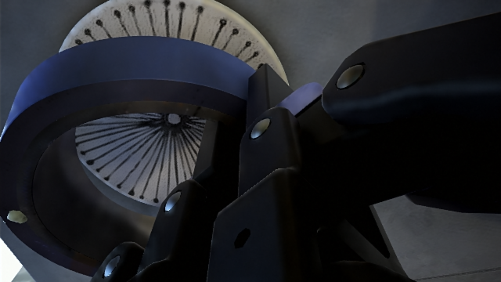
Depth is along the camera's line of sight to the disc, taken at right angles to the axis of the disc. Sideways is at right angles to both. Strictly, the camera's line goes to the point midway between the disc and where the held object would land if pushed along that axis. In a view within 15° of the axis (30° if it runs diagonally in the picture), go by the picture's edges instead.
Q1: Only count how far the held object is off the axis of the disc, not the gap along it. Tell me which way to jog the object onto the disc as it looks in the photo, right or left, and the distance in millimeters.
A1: Left, 1.9 millimeters

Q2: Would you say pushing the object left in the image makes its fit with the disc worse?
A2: No

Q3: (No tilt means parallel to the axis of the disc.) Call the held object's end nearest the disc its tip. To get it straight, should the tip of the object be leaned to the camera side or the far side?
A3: Lean it 4° to the far side.

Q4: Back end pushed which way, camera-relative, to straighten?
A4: Toward the camera.

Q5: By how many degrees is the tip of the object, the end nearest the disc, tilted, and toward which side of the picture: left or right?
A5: 13° to the left
